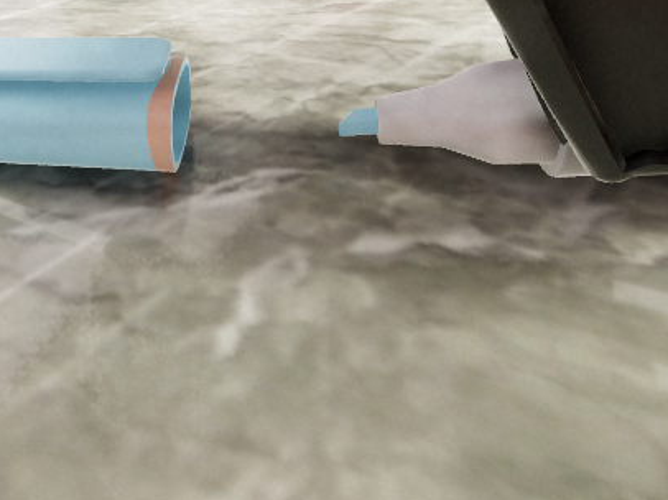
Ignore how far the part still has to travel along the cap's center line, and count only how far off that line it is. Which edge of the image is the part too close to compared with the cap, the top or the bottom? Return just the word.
bottom
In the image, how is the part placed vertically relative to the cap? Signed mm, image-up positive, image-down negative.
-1.6 mm
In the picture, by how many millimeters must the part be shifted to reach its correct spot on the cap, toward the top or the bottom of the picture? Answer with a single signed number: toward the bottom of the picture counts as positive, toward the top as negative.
-1.6 mm
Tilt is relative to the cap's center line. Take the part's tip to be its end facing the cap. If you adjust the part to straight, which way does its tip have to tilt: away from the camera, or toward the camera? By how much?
Toward the camera, 7 degrees
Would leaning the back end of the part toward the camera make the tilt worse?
Yes
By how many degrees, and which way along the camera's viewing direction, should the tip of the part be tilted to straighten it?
7° toward the camera
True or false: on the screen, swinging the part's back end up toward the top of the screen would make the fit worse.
True
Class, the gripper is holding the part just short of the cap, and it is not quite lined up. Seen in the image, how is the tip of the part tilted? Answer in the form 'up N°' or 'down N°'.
down 7°
